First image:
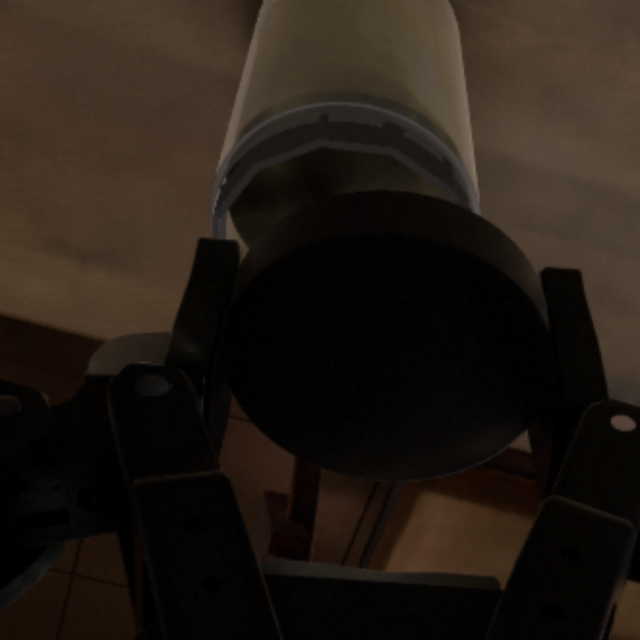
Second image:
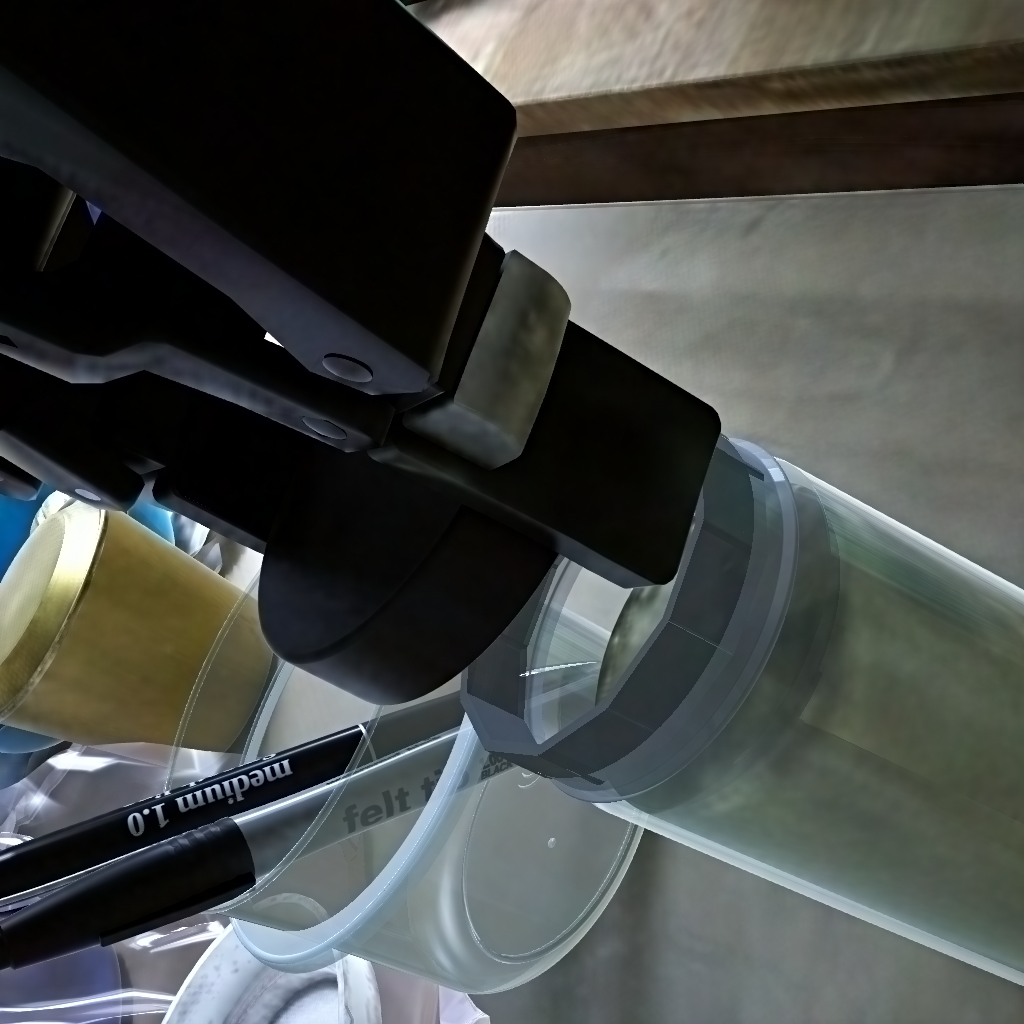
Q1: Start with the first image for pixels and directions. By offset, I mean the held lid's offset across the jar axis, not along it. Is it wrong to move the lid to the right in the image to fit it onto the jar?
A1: Yes
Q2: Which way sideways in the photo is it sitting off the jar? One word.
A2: right
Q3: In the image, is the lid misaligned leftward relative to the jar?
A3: No
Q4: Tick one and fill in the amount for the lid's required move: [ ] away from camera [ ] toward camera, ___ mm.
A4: Toward camera, 3.6 mm
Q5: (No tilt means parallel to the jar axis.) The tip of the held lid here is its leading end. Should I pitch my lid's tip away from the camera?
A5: Yes.
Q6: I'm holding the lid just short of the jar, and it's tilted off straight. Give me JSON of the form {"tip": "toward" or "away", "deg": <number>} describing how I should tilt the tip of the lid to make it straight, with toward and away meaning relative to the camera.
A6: {"tip": "away", "deg": 3}
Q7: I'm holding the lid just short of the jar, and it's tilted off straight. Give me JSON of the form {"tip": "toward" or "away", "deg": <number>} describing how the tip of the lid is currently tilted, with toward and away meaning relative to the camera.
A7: {"tip": "toward", "deg": 3}
